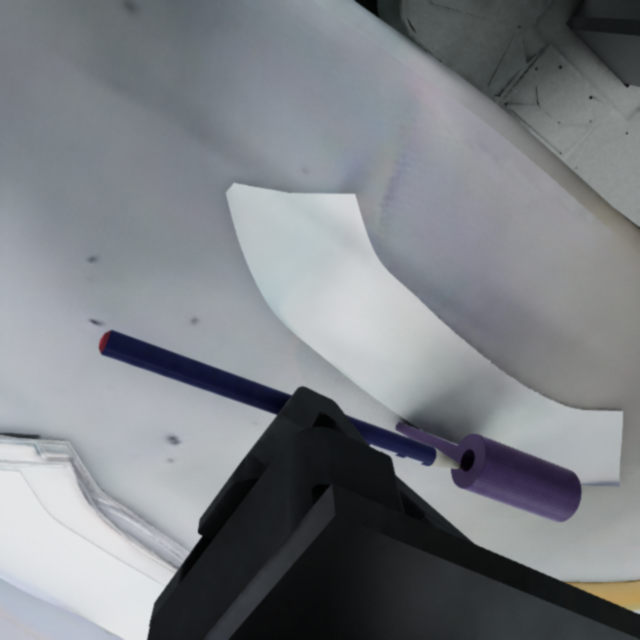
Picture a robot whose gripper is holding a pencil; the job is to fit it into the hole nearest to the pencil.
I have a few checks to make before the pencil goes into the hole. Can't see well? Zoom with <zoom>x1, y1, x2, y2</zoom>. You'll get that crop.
<zoom>390, 410, 510, 530</zoom>
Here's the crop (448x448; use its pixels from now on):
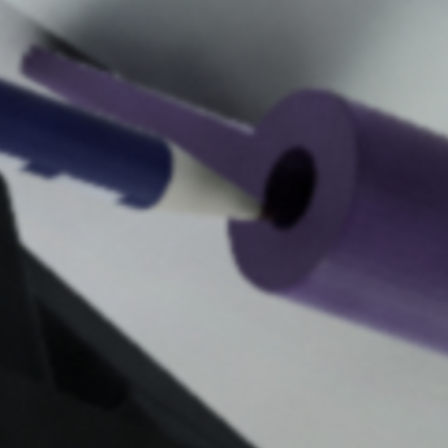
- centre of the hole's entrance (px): (289, 188)
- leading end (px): (275, 217)
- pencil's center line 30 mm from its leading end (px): (51, 138)
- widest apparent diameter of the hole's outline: 85 px
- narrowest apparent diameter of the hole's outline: 48 px
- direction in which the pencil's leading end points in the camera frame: [0.83, 0.36, 0.42]
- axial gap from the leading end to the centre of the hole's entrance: 0.5 mm
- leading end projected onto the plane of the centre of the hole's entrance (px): (279, 218)
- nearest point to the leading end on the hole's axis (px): (285, 186)
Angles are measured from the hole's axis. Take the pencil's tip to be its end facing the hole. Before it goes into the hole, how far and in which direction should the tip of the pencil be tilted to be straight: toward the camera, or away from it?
10° toward the camera
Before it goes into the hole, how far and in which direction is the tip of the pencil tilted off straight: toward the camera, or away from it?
10° away from the camera
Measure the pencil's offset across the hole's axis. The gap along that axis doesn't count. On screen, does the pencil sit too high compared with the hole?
No
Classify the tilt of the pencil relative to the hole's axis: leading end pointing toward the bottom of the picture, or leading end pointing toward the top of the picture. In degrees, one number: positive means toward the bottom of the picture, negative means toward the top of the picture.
0
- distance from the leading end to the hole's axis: 3.3 mm
